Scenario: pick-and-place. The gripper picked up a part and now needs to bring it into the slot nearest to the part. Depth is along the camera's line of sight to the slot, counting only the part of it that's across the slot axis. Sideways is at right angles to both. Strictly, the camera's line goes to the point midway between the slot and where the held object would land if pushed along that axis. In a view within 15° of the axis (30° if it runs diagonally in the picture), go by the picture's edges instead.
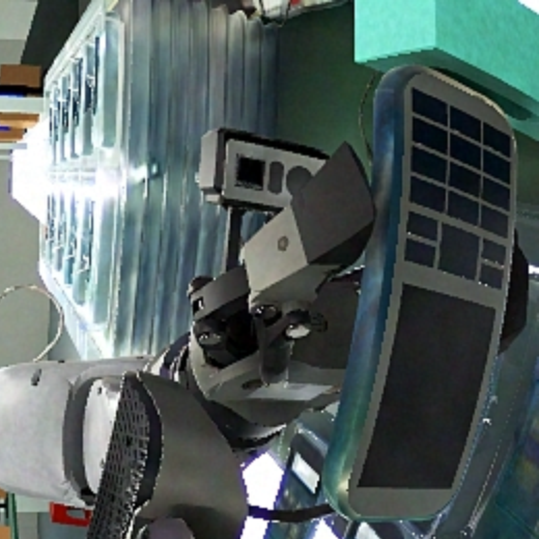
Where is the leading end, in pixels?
(450, 85)
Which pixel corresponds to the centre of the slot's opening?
(485, 95)
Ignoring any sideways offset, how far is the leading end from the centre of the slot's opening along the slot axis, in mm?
3.5 mm
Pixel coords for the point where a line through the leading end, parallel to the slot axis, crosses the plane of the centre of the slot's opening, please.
(450, 73)
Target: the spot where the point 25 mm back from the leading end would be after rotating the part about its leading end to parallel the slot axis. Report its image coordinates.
(445, 168)
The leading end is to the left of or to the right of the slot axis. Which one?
Left
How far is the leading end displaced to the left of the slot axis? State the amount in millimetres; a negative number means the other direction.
11.4
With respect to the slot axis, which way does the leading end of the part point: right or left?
Left
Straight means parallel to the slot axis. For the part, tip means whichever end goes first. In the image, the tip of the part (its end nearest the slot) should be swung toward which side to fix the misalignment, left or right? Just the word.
right
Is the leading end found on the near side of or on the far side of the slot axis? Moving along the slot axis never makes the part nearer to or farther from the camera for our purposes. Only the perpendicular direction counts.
Near side
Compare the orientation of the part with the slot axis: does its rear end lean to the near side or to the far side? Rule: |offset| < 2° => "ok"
Near side
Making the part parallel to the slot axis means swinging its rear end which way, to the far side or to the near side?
Far side
